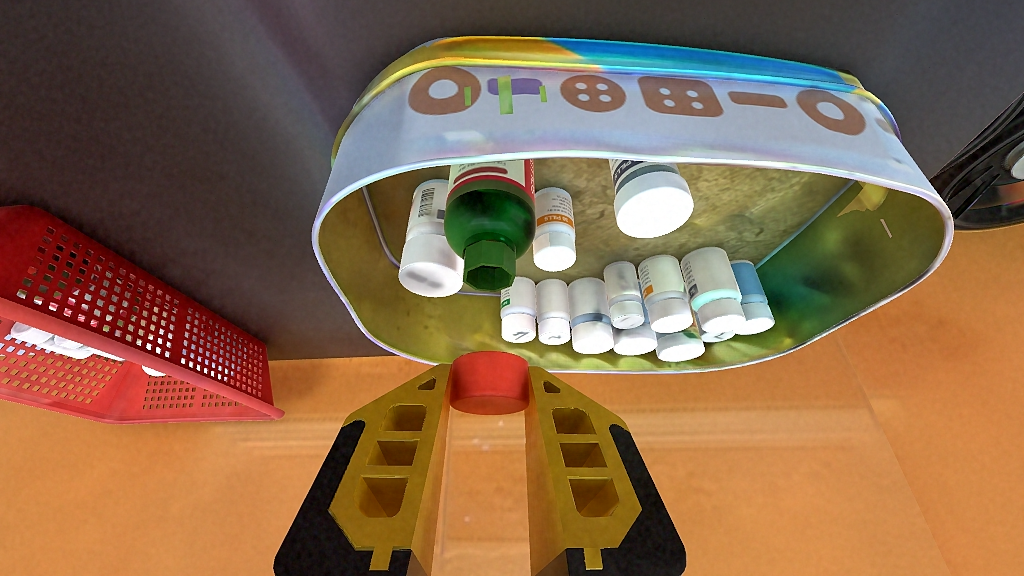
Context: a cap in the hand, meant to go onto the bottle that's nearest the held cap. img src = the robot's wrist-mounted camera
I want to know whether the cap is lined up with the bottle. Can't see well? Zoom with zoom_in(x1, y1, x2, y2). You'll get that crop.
zoom_in(360, 190, 610, 440)
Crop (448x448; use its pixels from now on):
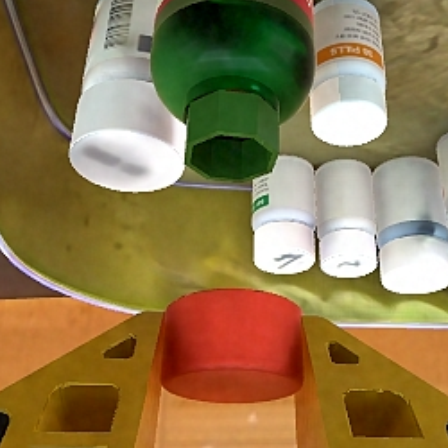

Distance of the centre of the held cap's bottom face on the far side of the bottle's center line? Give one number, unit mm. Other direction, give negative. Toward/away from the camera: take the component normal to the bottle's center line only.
0.1

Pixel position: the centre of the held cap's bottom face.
(234, 313)

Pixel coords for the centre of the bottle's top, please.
(231, 158)

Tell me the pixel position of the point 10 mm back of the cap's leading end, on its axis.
(233, 363)

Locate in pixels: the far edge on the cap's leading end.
(233, 335)

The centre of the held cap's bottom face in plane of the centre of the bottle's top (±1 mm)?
no

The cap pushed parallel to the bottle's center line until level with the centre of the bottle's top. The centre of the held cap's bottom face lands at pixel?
(239, 159)
